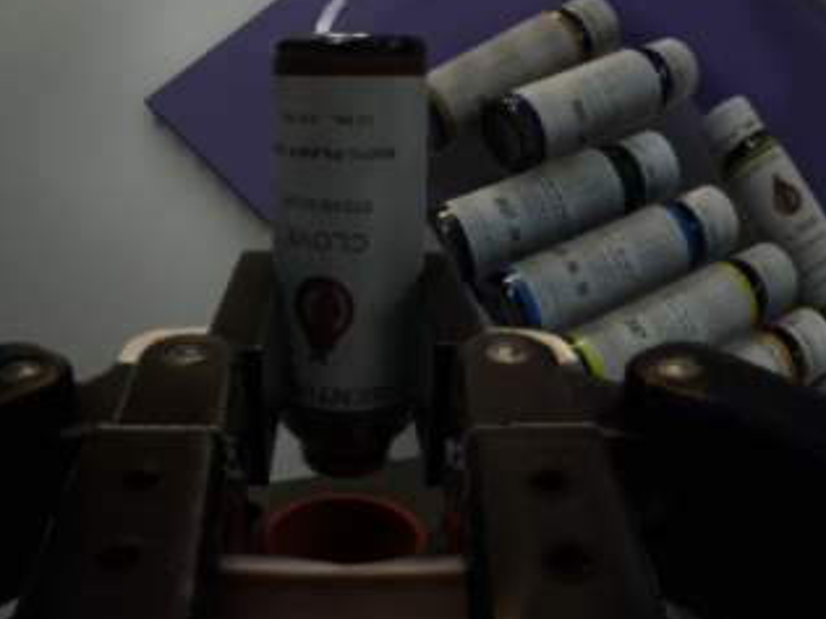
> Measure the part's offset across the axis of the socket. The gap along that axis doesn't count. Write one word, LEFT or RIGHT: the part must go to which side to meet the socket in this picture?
RIGHT
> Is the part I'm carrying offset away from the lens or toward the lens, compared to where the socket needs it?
It's offset away from the lens.
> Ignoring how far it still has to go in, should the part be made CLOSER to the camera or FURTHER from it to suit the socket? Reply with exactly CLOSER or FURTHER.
CLOSER
